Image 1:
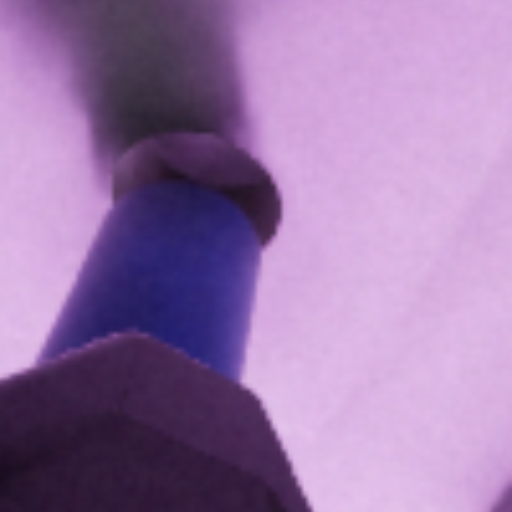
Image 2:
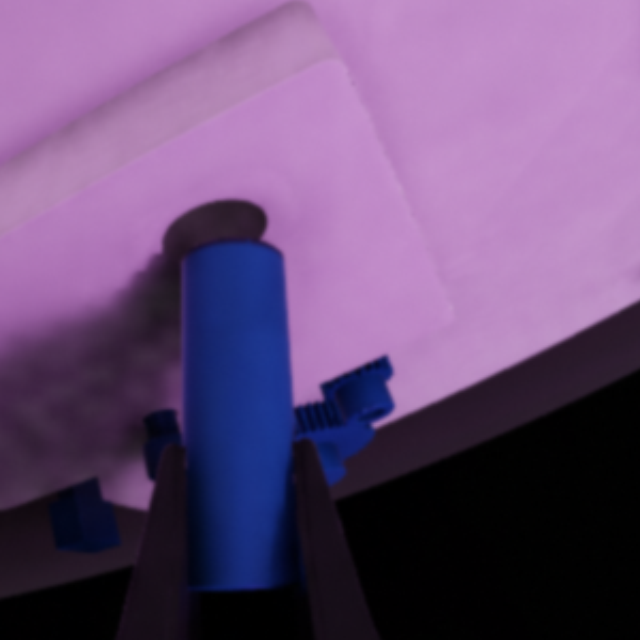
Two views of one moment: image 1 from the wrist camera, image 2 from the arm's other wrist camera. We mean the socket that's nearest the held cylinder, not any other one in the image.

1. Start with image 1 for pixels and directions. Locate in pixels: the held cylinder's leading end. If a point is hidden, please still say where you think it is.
[179, 251]
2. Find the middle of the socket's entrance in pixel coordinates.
[195, 203]
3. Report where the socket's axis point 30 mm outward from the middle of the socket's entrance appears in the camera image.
[117, 436]
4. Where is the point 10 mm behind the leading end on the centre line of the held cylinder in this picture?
[163, 303]
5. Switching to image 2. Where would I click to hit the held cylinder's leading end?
[233, 259]
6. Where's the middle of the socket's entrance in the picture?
[215, 234]
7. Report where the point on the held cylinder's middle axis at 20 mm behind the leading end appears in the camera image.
[237, 383]
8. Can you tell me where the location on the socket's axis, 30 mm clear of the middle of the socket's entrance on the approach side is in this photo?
[269, 404]
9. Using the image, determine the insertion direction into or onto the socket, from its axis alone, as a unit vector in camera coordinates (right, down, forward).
[-0.28, -0.79, 0.55]
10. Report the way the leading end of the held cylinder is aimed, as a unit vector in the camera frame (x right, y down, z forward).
[-0.05, -0.88, 0.48]
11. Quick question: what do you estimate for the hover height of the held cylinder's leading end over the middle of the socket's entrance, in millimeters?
5.7 mm
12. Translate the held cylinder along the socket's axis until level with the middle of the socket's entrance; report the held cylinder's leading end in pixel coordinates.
[224, 230]
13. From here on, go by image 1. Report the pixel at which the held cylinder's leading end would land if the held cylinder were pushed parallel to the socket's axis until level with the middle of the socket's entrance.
[191, 214]
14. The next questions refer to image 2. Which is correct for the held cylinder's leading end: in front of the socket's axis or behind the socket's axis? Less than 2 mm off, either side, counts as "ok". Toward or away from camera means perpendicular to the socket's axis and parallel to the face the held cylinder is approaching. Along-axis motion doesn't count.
ok
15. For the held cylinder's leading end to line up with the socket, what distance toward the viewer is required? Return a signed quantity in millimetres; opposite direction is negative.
-0.5
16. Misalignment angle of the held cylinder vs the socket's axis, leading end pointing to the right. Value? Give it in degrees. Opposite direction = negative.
14
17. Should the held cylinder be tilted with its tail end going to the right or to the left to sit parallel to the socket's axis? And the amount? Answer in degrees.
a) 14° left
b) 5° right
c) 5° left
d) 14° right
d
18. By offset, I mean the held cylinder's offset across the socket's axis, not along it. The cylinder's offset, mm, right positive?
1.5 mm
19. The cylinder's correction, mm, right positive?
-1.5 mm
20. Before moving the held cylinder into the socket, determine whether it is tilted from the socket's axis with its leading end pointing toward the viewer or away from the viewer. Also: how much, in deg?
toward, 5°
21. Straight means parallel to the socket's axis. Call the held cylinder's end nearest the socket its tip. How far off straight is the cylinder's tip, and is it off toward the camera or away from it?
5°, toward the camera
